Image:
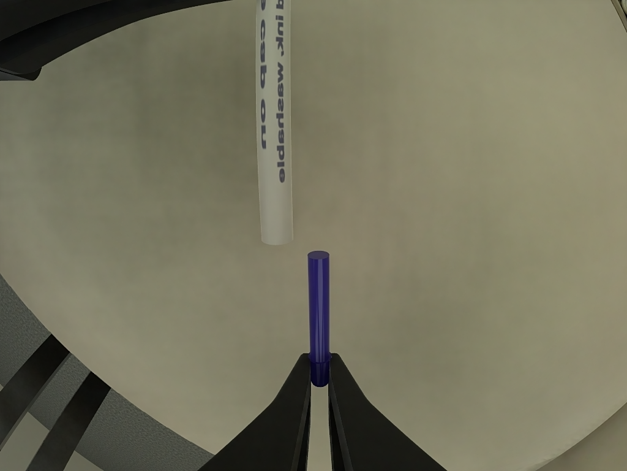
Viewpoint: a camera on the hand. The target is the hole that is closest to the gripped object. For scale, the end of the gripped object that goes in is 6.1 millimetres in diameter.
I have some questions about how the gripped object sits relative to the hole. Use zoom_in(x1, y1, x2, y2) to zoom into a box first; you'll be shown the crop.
zoom_in(250, 200, 400, 350)
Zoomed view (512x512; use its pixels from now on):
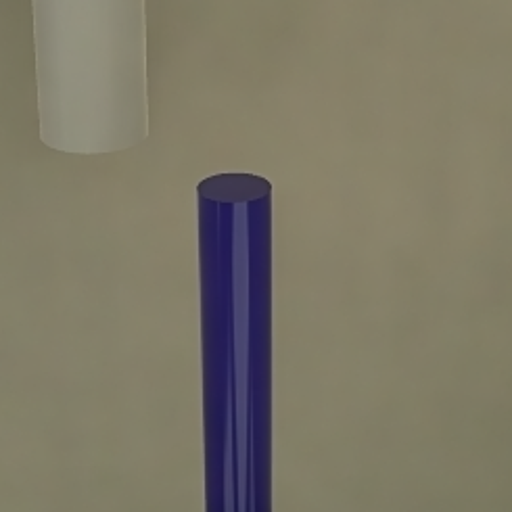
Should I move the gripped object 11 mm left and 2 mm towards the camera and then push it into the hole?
Yes. It's already straight, so go ahead.
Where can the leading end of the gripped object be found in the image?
[234, 187]
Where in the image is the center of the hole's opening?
[94, 133]
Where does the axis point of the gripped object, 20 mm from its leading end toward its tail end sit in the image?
[237, 394]
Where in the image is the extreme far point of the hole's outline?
[96, 118]
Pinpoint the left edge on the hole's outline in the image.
[49, 134]
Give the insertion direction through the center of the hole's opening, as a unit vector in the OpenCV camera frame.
[-0.01, -0.94, -0.34]
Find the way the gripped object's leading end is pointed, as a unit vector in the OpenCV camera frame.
[-0.02, -0.94, -0.34]
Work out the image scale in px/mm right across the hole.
13.1
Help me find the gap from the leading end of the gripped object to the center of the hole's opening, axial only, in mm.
6
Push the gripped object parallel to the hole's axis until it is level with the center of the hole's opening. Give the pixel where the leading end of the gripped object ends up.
[234, 120]
